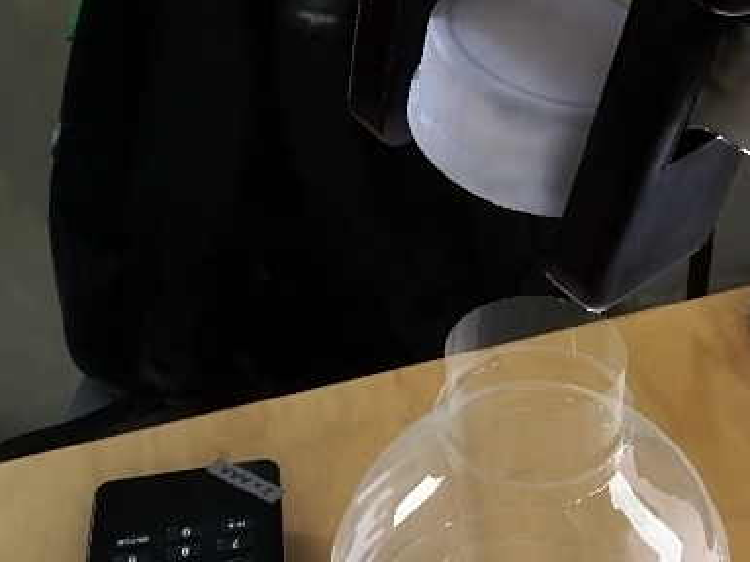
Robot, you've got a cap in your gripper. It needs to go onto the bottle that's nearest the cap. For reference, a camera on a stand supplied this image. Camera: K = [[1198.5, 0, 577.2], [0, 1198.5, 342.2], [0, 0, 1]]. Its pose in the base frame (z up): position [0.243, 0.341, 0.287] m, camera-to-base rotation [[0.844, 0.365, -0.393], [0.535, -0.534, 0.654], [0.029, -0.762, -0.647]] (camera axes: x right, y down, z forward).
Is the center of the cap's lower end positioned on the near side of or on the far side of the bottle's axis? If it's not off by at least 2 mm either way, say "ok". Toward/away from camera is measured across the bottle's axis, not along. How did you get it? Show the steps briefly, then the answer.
Bottom at [536, 132], bottle at [535, 405]
Gap along the axis ≈ 44.2 mm
Pushed straight on, it lands at [534, 423]
Its miss has a component of 17.6 px to the near side
Scale that way ≈ 5.17 px/mm
Offset = 17.6 / 5.17 = 3.4 mm
Answer: near side

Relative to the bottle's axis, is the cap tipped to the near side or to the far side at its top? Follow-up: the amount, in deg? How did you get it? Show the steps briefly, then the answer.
If it were straight, the cap would be seen about 60° from end-on
It's seen about 55° from end-on
Its top leans 60 - 55 = 5° to the near side, so its bottom points to the far side
Answer: near side, 5°

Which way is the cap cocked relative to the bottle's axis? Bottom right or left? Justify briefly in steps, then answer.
Bottom at [536, 132]
10 mm back along its center line: [558, 55]
If it were straight, that would be at [537, 48]
The difference has a component of 20.5 px right
At about 9.66 px/mm, that's 20.5 / 9.66 = 2.1 mm
Its top leans asin(2.1 / 10) = 12° that way, so its bottom points left
Answer: left

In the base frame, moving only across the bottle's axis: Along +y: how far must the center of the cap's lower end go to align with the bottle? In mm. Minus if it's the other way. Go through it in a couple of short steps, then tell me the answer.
Move right ≈ 0.1 mm, along [0.83, 0.55, 0.00]
Move to the far side ≈ 3.4 mm, along [-0.55, 0.83, 0.00]
y: 0.1 × 0.55 + 3.4 × 0.83 = 2.9 mm
Answer: 2.9

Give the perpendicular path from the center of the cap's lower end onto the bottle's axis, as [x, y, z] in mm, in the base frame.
[-1.8, 2.9, 0.0]

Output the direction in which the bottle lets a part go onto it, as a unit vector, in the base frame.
[0.00, 0.00, -1.00]
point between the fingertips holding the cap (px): [522, 188]
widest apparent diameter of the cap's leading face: 260 px
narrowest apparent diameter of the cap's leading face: 151 px
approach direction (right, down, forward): [-0.03, 0.76, 0.65]
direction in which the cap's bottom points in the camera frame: [-0.24, 0.68, 0.70]
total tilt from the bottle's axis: 14°
